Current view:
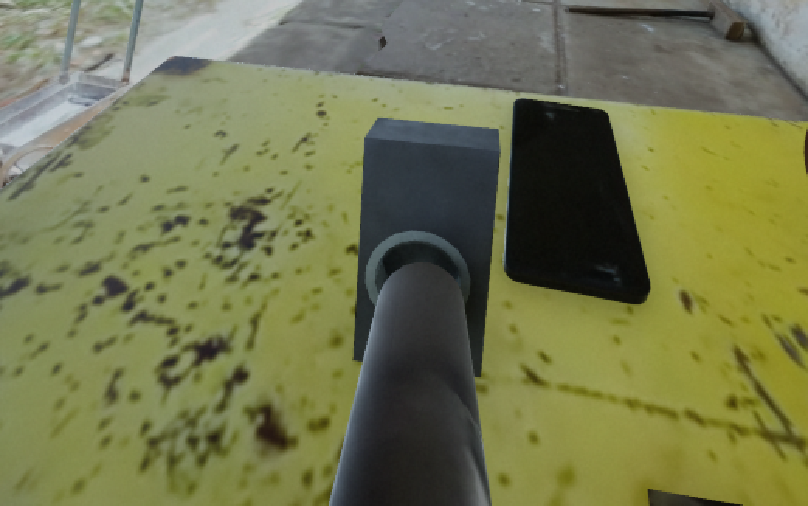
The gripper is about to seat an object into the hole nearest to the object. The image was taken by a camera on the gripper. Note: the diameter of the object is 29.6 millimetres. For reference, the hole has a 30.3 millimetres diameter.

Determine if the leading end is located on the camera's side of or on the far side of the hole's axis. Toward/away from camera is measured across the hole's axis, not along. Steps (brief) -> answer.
Leading end at (420, 308), hole at (417, 280)
Gap along the axis ≈ 6.4 mm
Pushed straight in, it lands at (422, 295)
Its miss has a component of 12.5 px away from the camera
Scale that way ≈ 2.6 px/mm
Offset = 12.5 / 2.6 = 4.8 mm
=> Far side
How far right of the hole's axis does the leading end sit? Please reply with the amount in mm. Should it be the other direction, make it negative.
2.9
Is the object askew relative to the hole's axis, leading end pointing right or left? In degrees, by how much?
Left, 4 degrees
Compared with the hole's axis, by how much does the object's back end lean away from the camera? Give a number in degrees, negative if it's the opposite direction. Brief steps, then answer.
Leading end at (420, 308)
50 mm back along its center line: (415, 413)
If it were straight, that would be at (392, 462)
The difference has a component of 46.2 px towards the camera
At about 3.73 px/mm, that's 46.2 / 3.73 = 12.4 mm
Its back end leans asin(12.4 / 50) = 14° that way, so its leading end points away from the camera
=> -14
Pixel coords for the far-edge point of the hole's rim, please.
(409, 319)
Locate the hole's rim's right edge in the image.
(459, 290)
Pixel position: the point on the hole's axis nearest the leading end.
(414, 293)
